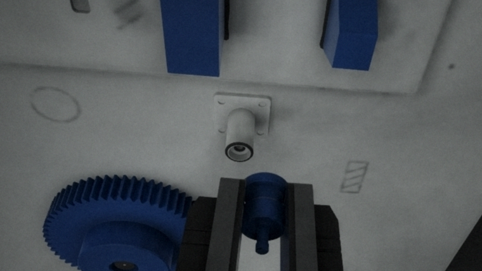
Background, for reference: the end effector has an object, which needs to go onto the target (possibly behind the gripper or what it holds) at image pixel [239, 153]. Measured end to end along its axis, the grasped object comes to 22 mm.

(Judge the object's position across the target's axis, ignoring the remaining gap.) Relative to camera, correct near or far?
Near
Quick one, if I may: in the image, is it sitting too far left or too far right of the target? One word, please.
right
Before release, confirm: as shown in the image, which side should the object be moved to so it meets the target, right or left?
Left
